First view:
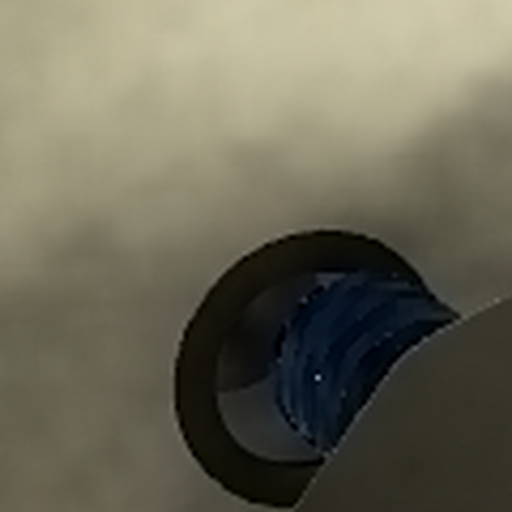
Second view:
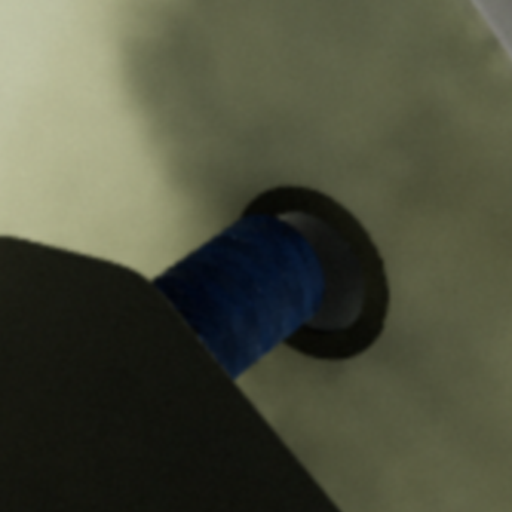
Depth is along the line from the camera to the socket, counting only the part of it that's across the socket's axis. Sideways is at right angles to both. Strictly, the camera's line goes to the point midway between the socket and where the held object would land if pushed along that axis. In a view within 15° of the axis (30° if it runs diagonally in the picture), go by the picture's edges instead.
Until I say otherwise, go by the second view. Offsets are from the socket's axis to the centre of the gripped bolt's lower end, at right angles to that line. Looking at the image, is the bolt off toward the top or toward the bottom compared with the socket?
It's off toward the top of the image.
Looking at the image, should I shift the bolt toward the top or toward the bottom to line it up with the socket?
Shift it toward the bottom of the image.
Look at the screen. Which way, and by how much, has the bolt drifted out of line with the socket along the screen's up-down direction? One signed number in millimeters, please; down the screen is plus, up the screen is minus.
-1.7 mm
